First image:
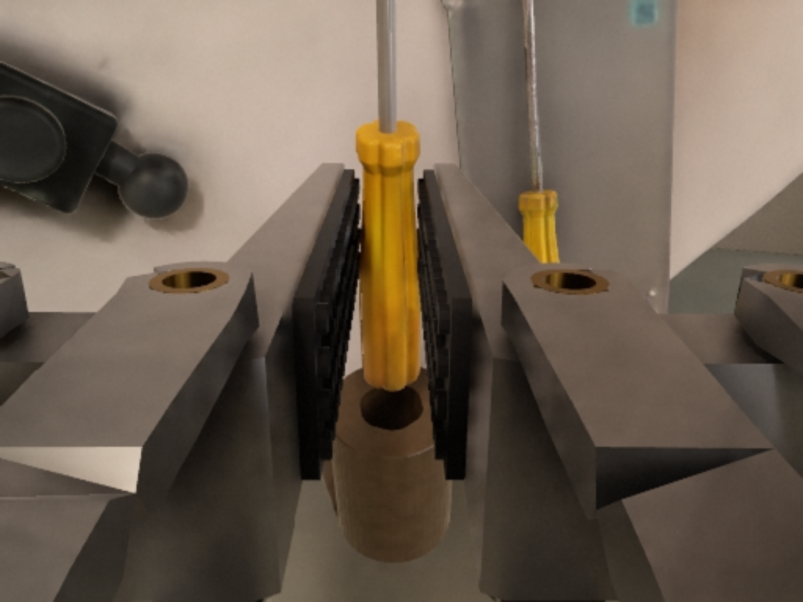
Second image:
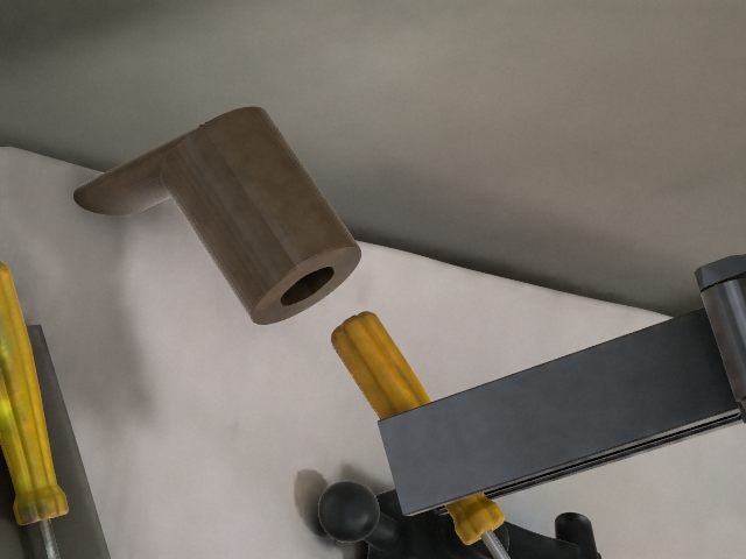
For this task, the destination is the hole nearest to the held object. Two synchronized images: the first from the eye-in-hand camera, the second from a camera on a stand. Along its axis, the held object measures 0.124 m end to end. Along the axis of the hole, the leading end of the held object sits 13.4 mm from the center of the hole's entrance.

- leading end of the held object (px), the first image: (390, 376)
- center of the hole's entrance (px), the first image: (391, 405)
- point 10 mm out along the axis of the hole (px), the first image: (390, 375)
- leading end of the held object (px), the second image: (349, 322)
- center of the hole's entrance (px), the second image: (307, 286)
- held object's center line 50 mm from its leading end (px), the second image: (466, 502)
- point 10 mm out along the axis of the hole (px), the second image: (330, 320)
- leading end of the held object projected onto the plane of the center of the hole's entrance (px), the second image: (318, 277)
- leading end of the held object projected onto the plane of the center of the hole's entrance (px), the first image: (391, 417)
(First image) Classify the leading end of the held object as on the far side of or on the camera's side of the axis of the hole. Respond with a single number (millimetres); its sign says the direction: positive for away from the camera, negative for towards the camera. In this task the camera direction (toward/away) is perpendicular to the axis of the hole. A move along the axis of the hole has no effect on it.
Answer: -3.5
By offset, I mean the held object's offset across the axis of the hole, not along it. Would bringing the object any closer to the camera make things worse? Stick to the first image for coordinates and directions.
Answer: Yes
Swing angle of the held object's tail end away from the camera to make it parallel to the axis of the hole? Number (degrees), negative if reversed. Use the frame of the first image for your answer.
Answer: -1
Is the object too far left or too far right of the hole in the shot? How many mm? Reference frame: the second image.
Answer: Right, 3.4 mm
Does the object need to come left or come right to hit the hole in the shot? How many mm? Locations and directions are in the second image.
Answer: Left, 3.4 mm
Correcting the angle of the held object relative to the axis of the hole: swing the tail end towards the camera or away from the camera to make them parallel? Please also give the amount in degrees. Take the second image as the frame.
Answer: 0 degrees
